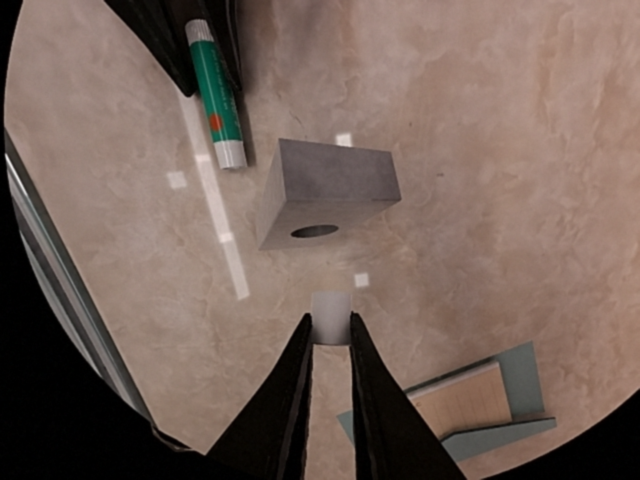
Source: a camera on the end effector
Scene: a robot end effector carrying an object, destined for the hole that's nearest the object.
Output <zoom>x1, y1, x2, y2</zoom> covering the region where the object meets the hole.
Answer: <zoom>220, 190, 400, 370</zoom>
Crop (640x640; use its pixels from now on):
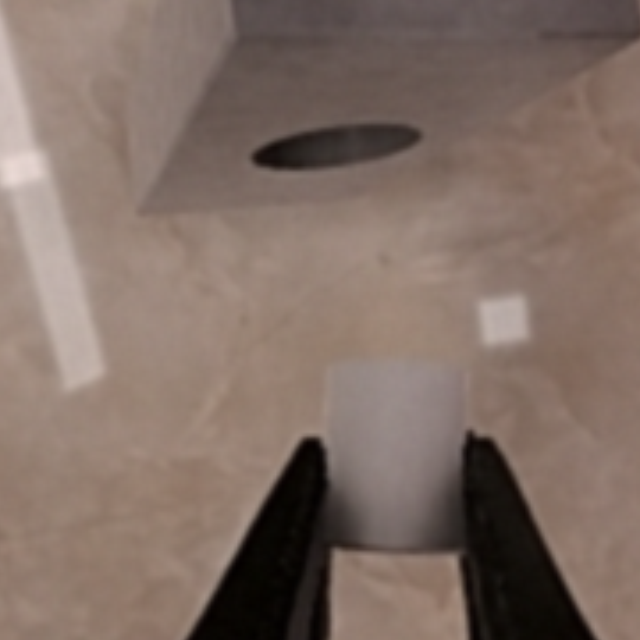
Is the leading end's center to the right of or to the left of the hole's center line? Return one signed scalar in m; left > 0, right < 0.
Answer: -0.0039
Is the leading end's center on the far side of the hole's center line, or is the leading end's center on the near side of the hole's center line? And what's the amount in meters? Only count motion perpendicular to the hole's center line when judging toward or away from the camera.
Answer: Hard to tell from this view: probably between 0.0090 m to the near side and 0.0010 m to the far side. I'd look again from closer, or from another side.
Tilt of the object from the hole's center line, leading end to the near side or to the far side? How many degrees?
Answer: far side, 13.1 deg
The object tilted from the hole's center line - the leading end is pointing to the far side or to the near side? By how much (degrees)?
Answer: far side, 13.1 deg
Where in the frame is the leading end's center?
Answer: [397, 372]
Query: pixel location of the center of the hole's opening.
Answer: [336, 149]
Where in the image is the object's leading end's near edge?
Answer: [400, 359]
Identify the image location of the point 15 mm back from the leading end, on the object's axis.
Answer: [394, 490]
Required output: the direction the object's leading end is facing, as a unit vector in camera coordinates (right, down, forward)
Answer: [0.05, -0.91, 0.40]
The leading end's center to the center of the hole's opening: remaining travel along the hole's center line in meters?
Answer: 0.0325 m
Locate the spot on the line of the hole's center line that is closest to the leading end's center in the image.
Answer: [369, 376]
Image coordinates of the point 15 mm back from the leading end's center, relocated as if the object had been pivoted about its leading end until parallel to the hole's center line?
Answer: [414, 486]
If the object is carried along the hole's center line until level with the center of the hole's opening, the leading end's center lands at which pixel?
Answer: [363, 144]
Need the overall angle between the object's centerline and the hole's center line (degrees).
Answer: 16.8 deg
